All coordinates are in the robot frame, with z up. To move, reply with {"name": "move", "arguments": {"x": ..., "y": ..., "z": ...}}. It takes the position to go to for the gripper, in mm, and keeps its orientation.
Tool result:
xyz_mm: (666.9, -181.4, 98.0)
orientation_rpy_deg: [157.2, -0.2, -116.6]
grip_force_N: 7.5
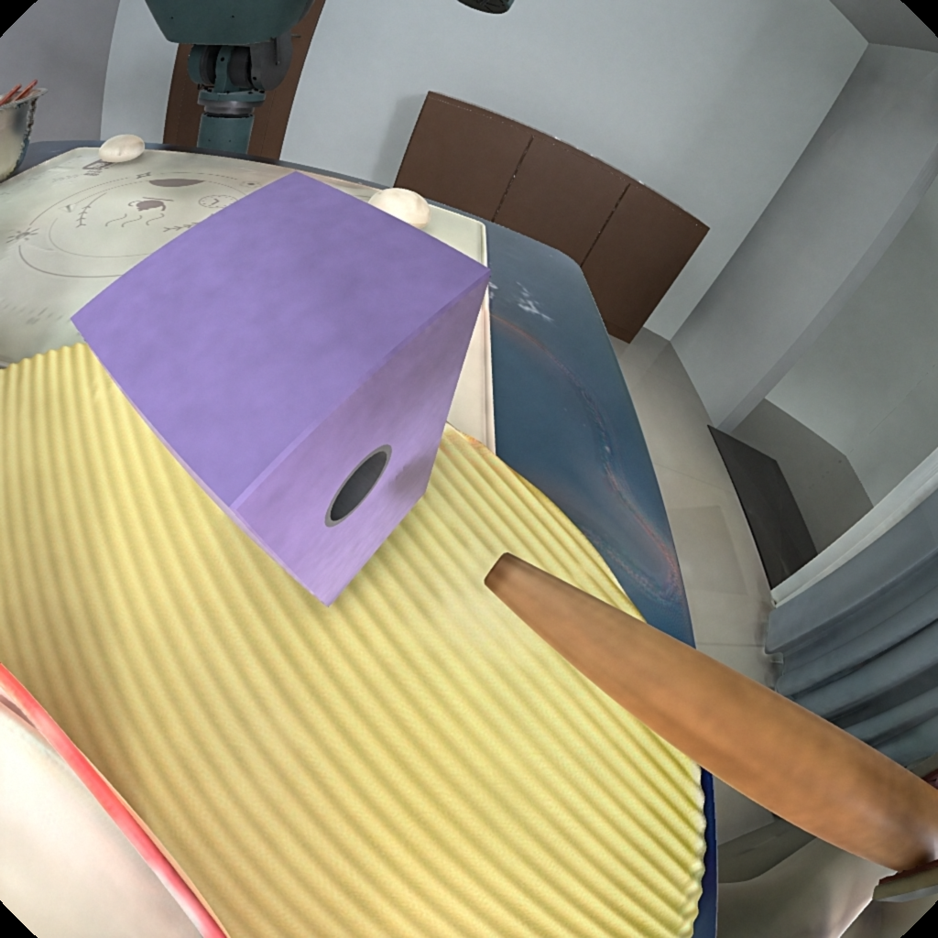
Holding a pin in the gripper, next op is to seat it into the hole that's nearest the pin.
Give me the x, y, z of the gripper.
(666.9, -181.4, 98.0)
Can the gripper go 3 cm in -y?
{"name": "move", "arguments": {"x": 666.9, "y": -211.4, "z": 98.0}}
